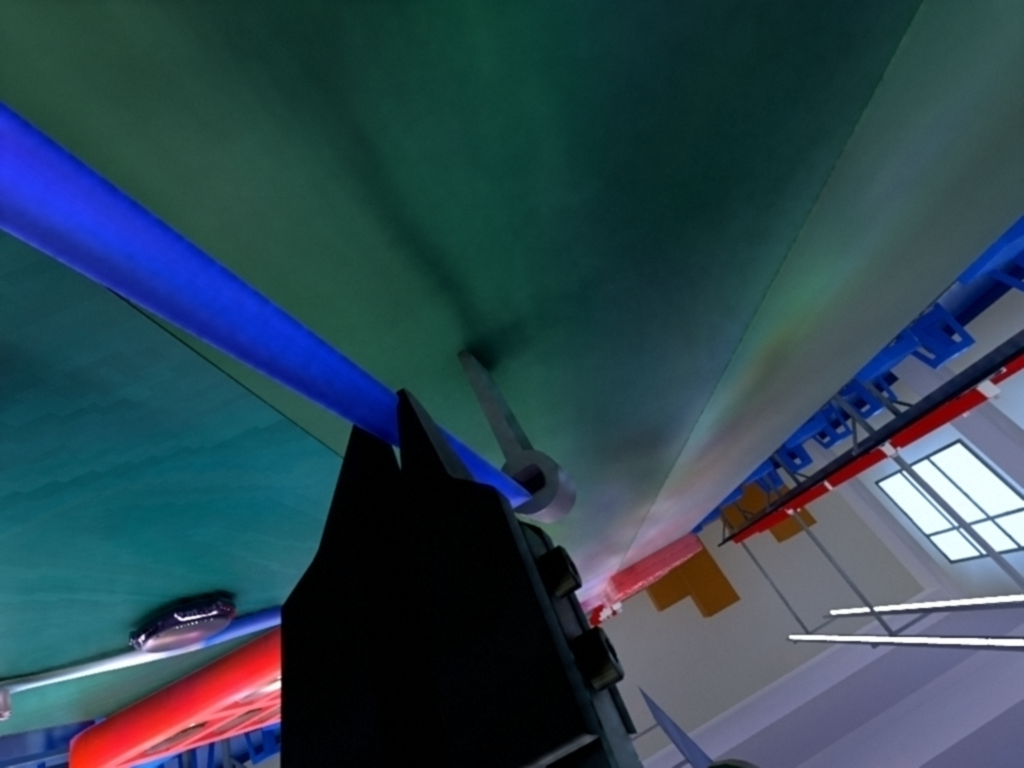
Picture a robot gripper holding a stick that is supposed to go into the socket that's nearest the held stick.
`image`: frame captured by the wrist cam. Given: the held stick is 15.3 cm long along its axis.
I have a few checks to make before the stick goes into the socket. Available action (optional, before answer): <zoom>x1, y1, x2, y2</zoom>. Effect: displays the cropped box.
<zoom>440, 450, 570, 580</zoom>
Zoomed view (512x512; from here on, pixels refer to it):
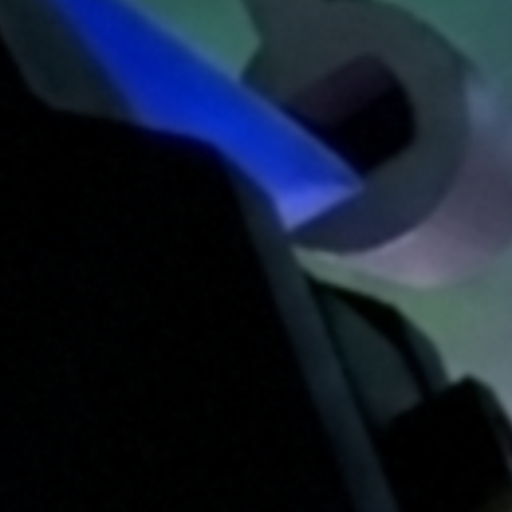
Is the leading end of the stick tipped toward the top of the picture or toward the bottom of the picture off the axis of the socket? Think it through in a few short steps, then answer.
Leading end at [322, 206]
30 mm back along its center line: [190, 121]
If it were straight, that would be at [183, 148]
The difference has a component of 27.5 px toward the top of the picture
At about 14.67 px/mm, that's 27.5 / 14.67 = 1.9 mm
Its back end leans asin(1.9 / 30) = 4° that way, so its leading end points toward the bottom of the picture
Answer: Down
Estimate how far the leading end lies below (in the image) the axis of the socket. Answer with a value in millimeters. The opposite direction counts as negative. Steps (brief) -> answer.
Leading end at [322, 206], socket at [345, 123]
Gap along the axis ≈ 2.4 mm
Pushed straight in, it lands at [331, 210]
Its miss has a component of 84.0 px toward the bottom of the picture
Scale that way ≈ 11.85 px/mm
Offset = 84.0 / 11.85 = 7.1 mm
Answer: +7.1
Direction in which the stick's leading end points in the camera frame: [0.33, 0.42, 0.85]
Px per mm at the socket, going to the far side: 10.9
